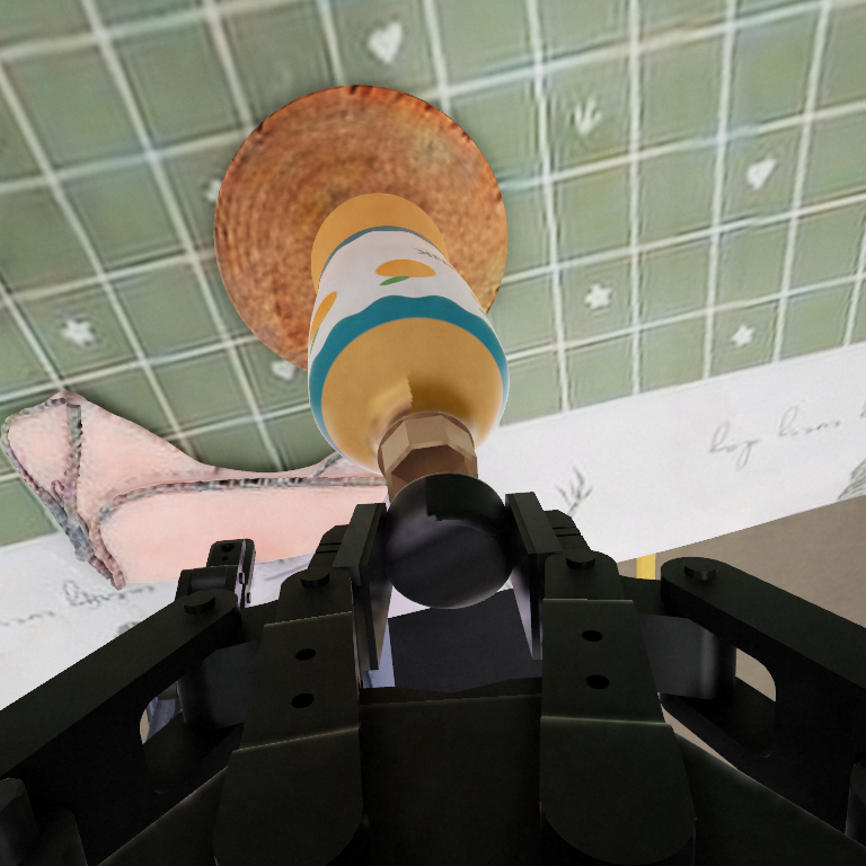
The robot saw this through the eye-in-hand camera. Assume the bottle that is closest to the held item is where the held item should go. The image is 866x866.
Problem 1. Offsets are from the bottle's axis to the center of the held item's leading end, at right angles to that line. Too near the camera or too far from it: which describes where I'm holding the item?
Too far from it.
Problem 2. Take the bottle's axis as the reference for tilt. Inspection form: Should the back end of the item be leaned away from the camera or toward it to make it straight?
The back end should be leaned 2° away from the camera.
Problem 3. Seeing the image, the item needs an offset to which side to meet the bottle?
The left
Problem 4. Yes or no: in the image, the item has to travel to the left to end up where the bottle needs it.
Yes
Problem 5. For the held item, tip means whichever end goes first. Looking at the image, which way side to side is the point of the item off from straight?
Right
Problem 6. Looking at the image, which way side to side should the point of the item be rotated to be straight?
Left
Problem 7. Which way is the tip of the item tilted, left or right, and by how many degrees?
Right, 6 degrees
